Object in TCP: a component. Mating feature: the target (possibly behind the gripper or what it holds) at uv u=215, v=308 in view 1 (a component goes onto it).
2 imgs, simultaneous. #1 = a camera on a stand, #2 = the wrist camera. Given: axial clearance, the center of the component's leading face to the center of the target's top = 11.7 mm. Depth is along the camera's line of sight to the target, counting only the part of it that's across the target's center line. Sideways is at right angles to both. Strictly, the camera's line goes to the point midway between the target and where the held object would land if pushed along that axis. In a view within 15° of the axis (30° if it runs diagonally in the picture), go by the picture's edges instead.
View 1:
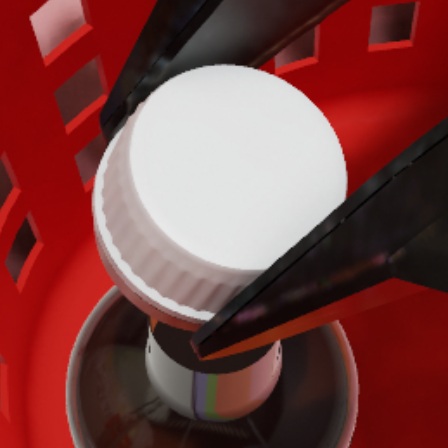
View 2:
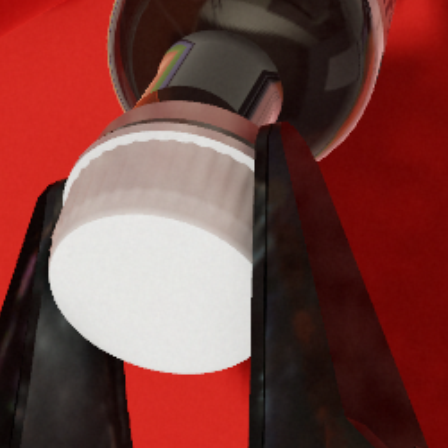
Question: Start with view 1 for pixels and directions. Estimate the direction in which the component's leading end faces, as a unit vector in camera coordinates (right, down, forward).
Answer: [-0.24, 0.30, 0.92]
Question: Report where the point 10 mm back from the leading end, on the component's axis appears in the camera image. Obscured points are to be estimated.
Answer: (225, 189)
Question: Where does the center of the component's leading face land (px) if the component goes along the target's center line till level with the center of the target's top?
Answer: (198, 276)
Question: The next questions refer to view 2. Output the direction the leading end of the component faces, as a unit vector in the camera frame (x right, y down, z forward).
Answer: [0.23, -0.64, 0.73]
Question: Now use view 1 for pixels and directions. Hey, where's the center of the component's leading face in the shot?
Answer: (199, 232)
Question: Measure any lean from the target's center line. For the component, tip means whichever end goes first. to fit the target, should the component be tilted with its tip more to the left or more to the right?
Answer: right
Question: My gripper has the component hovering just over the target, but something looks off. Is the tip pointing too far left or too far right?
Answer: Too far left.
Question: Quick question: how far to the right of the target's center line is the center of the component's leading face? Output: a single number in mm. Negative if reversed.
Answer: -1.9
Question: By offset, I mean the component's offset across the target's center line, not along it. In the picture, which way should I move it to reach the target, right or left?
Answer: right
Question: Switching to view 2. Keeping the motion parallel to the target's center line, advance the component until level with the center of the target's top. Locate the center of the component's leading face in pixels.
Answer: (219, 135)
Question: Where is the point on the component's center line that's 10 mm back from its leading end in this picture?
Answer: (172, 257)
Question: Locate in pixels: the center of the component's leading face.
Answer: (194, 185)
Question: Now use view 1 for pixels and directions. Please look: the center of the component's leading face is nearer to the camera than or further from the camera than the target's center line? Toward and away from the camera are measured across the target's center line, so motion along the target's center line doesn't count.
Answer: further
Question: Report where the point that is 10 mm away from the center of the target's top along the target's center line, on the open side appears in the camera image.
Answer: (217, 273)
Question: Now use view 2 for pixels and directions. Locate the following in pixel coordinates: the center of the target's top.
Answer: (187, 147)
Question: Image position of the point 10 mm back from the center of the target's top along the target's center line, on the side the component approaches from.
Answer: (163, 190)
